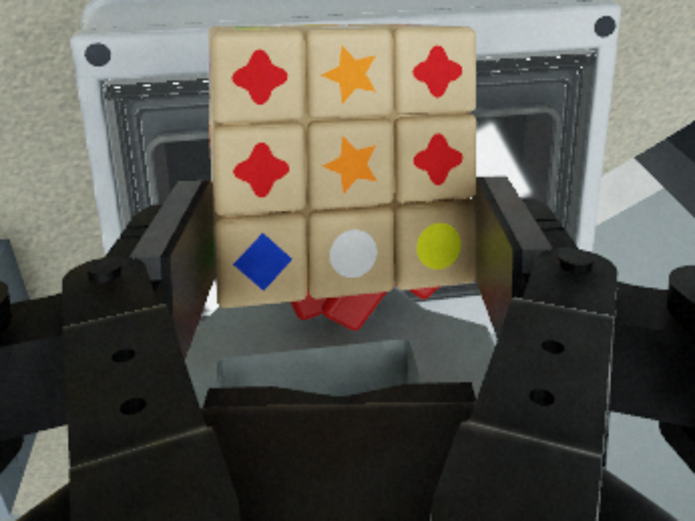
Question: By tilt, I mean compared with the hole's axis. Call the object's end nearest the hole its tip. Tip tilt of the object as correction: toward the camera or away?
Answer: As correction, the tip should be tilted 18° away from the camera.
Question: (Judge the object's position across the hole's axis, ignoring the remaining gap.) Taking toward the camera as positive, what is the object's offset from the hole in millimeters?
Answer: -6 mm
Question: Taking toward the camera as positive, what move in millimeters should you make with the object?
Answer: 6 mm
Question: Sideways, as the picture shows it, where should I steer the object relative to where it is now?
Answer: Further left
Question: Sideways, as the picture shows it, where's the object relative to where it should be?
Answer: Too far right
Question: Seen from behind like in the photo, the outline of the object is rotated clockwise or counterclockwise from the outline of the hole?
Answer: counterclockwise
